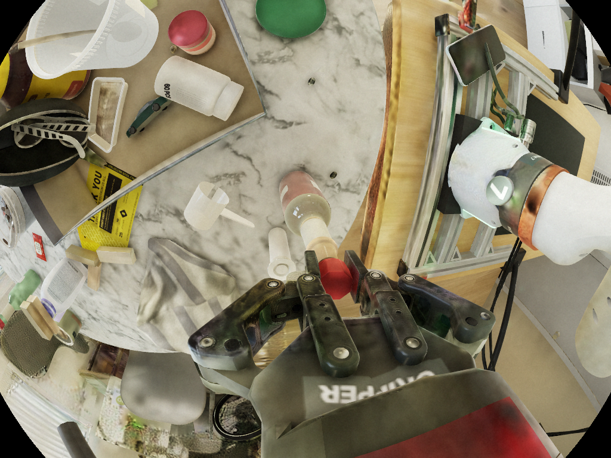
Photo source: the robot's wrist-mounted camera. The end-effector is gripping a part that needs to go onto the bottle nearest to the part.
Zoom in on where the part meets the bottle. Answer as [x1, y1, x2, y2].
[280, 210, 380, 310]
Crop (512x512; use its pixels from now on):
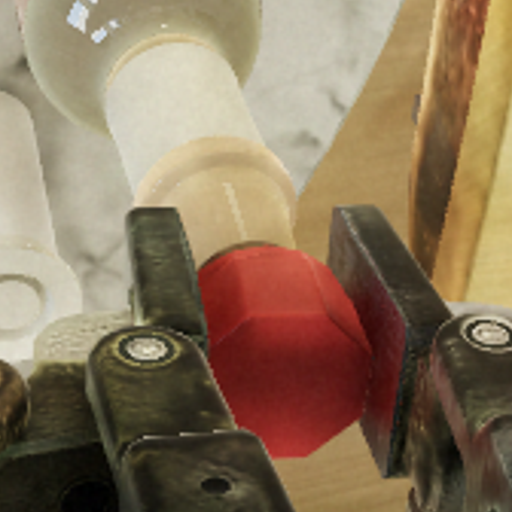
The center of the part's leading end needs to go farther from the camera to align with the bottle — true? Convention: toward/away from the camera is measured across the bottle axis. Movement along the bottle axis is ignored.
yes
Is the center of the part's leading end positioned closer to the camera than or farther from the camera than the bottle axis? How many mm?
closer, 8.3 mm
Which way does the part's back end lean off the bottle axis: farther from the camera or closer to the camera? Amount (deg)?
closer, 6°
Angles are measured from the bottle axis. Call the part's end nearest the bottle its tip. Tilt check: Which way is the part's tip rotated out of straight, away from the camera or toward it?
The tip is rotated 6° away from the camera.
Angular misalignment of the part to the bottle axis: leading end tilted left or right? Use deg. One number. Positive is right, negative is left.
3
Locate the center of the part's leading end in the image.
(259, 321)
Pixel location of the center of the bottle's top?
(245, 289)
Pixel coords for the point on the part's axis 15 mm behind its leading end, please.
(279, 392)
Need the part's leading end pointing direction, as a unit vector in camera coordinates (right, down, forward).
[-0.08, -0.43, 0.90]
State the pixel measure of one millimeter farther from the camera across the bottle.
5.1
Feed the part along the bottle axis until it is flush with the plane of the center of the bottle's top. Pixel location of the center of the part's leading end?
(230, 248)
